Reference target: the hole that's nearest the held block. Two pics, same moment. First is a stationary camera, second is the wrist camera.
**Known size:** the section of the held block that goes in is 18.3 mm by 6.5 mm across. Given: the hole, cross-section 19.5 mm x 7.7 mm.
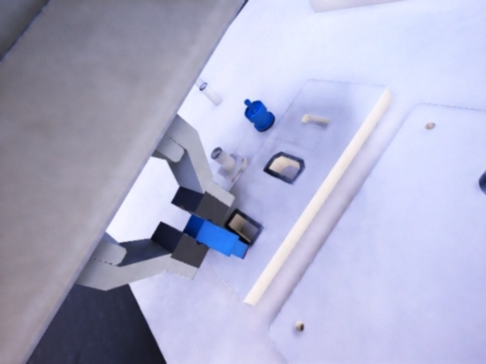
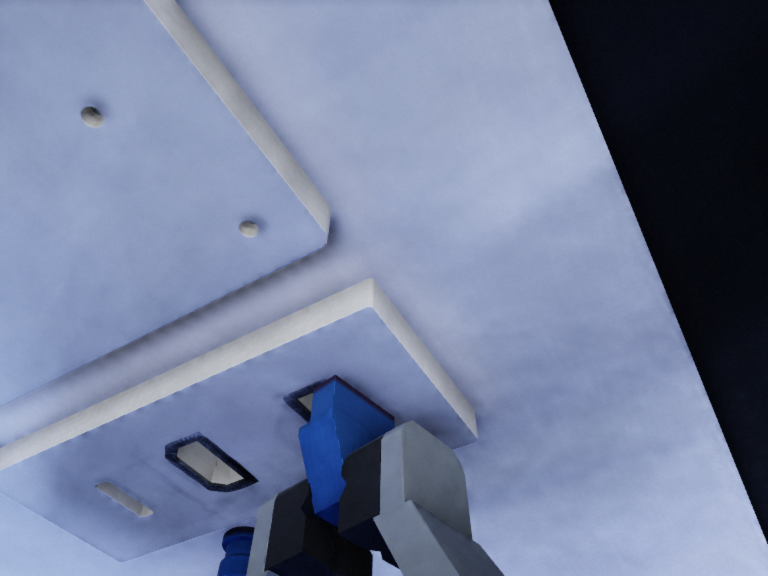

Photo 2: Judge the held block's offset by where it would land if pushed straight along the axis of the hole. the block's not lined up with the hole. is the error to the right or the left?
to the right

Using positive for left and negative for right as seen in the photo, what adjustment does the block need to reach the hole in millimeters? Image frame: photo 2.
+4.4 mm

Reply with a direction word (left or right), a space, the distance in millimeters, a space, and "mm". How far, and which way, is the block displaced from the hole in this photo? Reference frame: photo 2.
right 4.4 mm

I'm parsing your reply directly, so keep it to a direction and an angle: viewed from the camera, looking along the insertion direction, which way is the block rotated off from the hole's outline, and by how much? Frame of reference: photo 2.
counterclockwise 11°

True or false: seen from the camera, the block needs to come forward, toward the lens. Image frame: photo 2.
False
